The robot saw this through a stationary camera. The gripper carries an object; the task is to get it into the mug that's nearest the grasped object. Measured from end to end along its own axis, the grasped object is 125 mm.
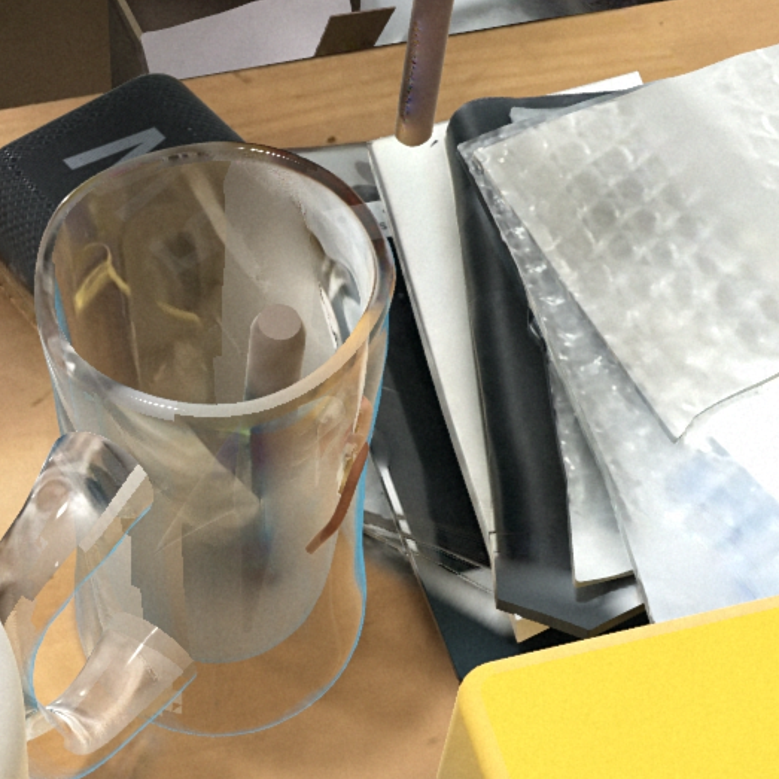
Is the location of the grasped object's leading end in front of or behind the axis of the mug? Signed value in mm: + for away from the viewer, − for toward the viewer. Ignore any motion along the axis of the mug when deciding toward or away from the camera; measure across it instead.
13.5
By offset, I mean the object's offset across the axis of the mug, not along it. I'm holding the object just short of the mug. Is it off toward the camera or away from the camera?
It's off away from the camera.
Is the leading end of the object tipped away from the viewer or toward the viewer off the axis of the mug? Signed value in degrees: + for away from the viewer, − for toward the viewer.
1
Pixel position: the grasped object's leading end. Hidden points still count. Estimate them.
[412, 135]
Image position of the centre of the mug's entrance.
[214, 272]
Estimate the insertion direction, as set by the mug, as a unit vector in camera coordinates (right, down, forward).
[-0.07, 0.59, 0.81]
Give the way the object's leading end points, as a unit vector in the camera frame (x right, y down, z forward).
[-0.07, 0.58, 0.81]
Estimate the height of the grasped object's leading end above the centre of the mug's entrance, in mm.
29.3 mm
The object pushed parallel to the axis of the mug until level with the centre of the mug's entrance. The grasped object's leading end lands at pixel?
[399, 234]
